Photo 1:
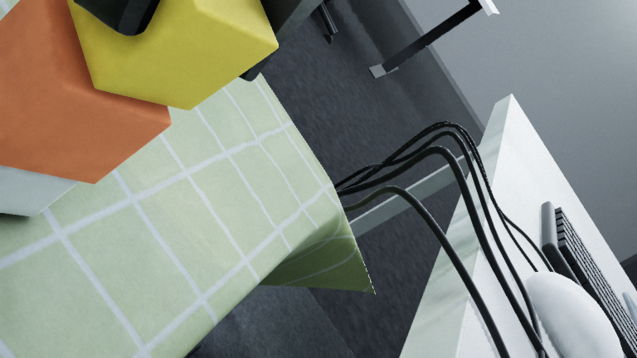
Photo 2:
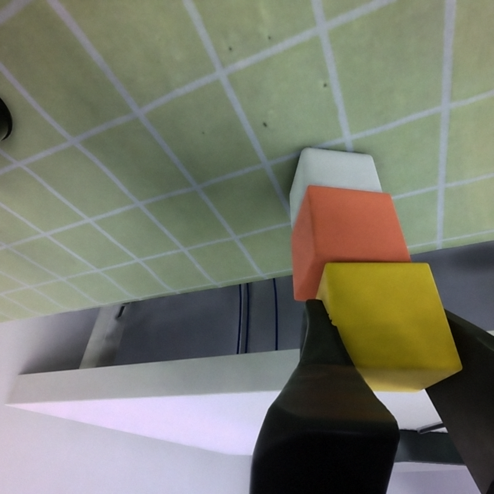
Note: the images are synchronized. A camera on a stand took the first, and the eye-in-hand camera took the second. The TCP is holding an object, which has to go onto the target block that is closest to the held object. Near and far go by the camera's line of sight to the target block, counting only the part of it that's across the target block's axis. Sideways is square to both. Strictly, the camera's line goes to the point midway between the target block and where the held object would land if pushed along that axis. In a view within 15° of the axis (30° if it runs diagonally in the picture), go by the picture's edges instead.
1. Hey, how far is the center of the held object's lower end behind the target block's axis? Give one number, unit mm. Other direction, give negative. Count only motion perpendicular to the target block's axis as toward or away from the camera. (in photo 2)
0
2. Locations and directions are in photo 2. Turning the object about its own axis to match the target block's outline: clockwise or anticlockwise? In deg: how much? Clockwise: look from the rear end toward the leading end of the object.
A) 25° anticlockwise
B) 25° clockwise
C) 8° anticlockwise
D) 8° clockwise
D
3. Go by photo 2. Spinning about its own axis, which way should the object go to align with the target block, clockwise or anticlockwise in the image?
It should go clockwise.
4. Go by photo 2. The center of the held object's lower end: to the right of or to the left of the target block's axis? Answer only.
Right
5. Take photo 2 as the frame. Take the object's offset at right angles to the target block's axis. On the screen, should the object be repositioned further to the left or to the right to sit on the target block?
It should be repositioned further to the left.
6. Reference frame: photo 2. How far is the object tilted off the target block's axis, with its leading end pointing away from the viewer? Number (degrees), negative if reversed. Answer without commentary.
-3
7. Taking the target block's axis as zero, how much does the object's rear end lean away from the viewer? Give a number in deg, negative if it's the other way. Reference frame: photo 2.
3
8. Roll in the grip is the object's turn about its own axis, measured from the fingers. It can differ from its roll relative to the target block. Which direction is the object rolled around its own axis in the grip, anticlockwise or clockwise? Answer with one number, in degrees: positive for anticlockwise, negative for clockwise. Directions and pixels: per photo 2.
4
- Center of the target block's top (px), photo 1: [111, 53]
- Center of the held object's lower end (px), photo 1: [128, 49]
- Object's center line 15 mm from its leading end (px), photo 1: [165, 19]
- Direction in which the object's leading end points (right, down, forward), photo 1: [-0.79, 0.45, 0.41]
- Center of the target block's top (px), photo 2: [347, 284]
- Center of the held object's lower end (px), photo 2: [364, 284]
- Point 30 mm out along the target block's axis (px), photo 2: [359, 362]
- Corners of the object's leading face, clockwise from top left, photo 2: [325, 261], [429, 261], [396, 303], [313, 302]
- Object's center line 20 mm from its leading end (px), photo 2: [374, 336]
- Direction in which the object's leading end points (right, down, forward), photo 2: [0.03, -0.83, 0.56]
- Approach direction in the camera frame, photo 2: [0.05, -0.80, 0.60]
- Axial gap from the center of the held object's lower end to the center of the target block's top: 1 mm
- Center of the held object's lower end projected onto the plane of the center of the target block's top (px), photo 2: [363, 282]
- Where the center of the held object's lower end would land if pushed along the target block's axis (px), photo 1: [125, 52]
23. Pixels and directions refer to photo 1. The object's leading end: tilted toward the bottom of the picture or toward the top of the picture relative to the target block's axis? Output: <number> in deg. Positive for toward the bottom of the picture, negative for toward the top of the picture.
-2
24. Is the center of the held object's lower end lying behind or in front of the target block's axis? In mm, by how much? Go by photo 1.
Behind, 6 mm
